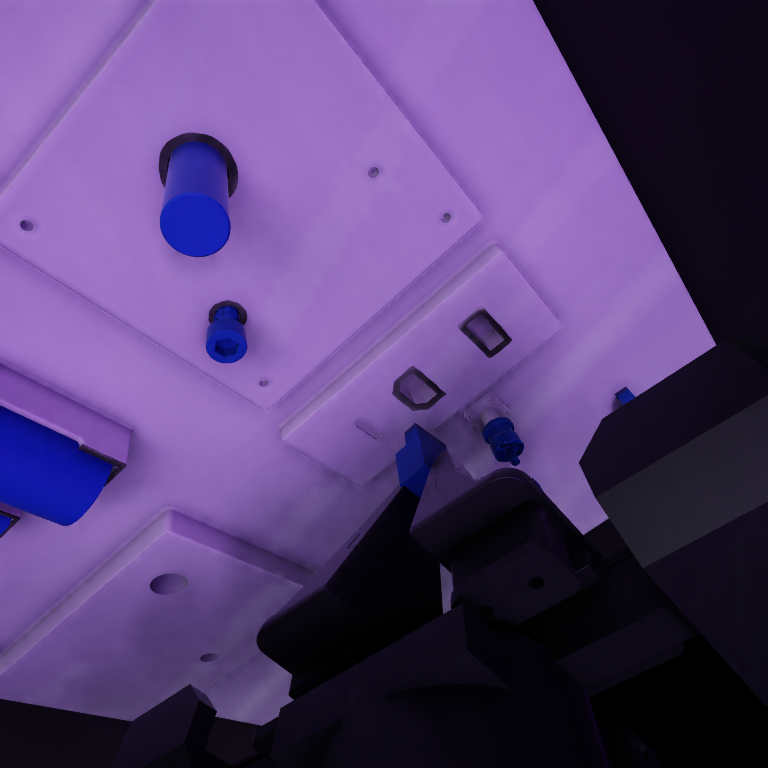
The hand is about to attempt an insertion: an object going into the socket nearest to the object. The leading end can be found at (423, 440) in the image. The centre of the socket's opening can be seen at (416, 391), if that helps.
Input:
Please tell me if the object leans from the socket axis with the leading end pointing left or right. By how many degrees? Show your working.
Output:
Leading end at (423, 440)
10 mm back along its center line: (427, 457)
If it were straight, that would be at (431, 458)
The difference has a component of 3.3 px left
At about 2.73 px/mm, that's 3.3 / 2.73 = 1.2 mm
Its back end leans asin(1.2 / 10) = 7° that way, so its leading end points right
Answer: right, 7°
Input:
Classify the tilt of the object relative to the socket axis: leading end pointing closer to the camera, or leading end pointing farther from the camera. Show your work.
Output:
Leading end at (423, 440)
10 mm back along its center line: (427, 457)
If it were straight, that would be at (431, 458)
The difference has a component of 2.3 px closer to the camera
At about 1.82 px/mm, that's 2.3 / 1.82 = 1.3 mm
Its back end leans asin(1.3 / 10) = 7° that way, so its leading end points farther from the camera
Answer: farther
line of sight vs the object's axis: 40°
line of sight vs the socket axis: 42°
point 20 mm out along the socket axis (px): (430, 422)
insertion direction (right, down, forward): [-0.23, -0.60, 0.76]
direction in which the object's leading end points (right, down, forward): [-0.08, -0.56, 0.83]
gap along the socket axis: 27.6 mm
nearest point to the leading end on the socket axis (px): (436, 435)
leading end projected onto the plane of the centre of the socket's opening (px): (404, 395)
